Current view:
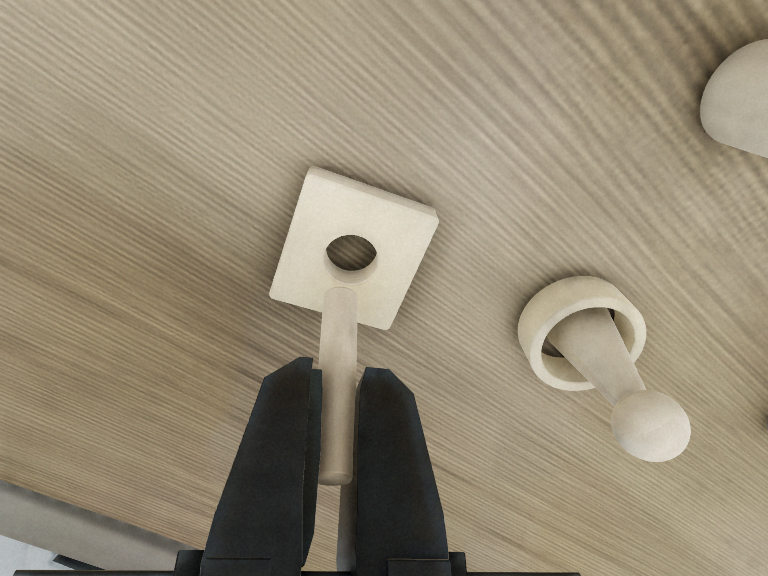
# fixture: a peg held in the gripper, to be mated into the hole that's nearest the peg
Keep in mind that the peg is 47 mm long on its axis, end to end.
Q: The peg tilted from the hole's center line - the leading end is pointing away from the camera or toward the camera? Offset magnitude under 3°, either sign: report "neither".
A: toward
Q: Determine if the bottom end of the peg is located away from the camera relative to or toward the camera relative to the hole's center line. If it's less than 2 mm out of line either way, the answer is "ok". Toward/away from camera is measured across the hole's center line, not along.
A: toward
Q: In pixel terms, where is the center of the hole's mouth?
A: [350, 260]
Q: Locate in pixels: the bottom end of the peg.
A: [340, 295]
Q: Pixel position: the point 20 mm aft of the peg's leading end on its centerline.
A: [337, 363]
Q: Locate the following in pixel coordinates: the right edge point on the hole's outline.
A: [378, 262]
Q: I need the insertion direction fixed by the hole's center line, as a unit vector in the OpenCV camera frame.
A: [-0.04, -0.49, 0.87]
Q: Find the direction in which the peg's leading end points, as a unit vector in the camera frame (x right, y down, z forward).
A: [-0.02, -0.80, 0.60]
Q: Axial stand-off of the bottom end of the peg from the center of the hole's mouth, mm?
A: 29.8 mm
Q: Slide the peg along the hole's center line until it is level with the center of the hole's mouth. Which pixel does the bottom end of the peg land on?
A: [345, 248]
